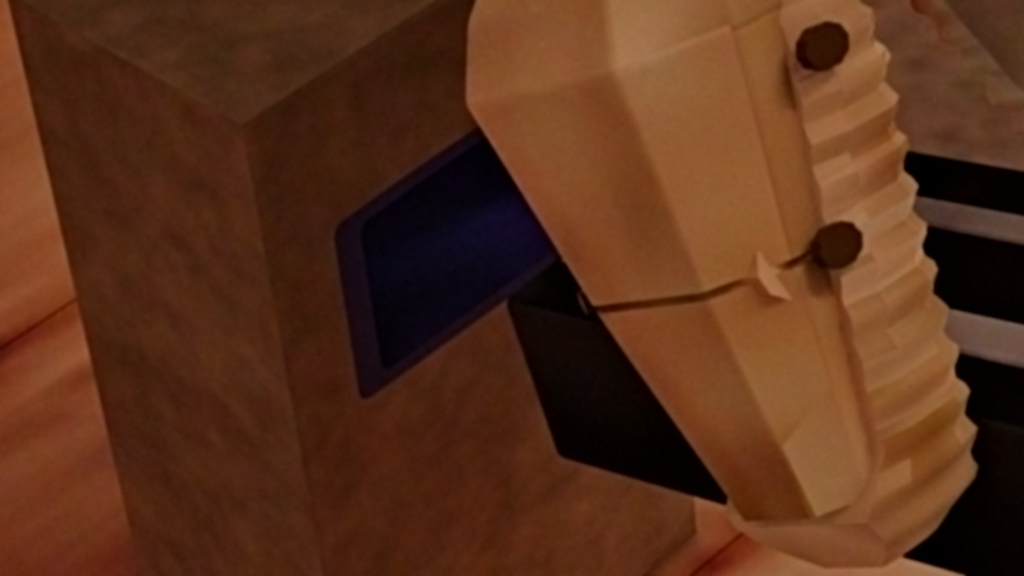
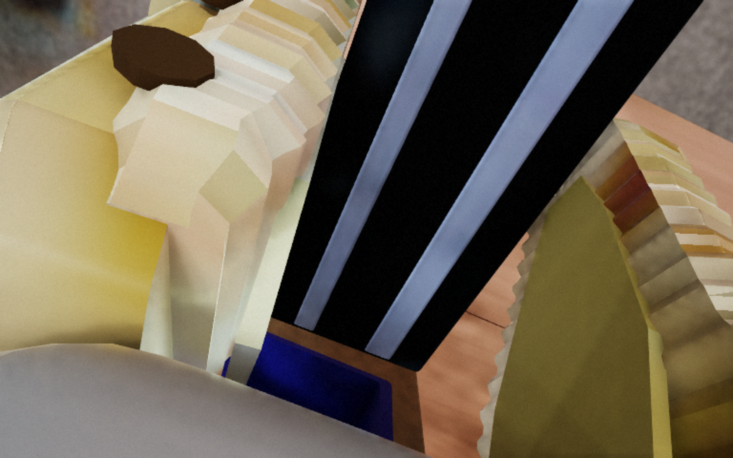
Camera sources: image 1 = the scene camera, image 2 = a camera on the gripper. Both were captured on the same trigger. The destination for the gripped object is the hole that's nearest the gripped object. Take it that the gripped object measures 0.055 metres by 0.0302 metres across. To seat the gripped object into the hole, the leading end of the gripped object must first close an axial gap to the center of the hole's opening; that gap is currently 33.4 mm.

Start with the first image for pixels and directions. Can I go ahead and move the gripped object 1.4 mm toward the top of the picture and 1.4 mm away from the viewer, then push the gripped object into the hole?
Not yet. That move goes the wrong way. Tilt the gripped object's back end 11° toward the bottom of the picture and 11° away from the viewer, pivoting on its leading end. Shift the gripped object 1.4 mm toward the bottom of the picture and 1.4 mm away from the viewer. Then guide it straight in.
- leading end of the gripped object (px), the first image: (647, 285)
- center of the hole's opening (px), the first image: (495, 212)
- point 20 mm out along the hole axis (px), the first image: (584, 261)
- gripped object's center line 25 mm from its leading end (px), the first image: (764, 313)
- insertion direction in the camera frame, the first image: [-0.71, -0.40, 0.58]
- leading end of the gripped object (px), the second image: (346, 312)
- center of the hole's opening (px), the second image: (311, 382)
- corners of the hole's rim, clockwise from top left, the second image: (252, 330), (380, 382), (379, 441), (225, 381)
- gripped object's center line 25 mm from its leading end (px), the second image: (374, 260)
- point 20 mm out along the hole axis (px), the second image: (332, 339)
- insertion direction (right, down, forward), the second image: [-0.41, 0.86, 0.31]
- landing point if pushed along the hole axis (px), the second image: (310, 385)
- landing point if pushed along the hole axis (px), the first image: (495, 202)

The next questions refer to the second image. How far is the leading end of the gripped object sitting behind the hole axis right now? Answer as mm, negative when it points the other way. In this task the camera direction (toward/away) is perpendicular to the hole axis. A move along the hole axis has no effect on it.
-1.9
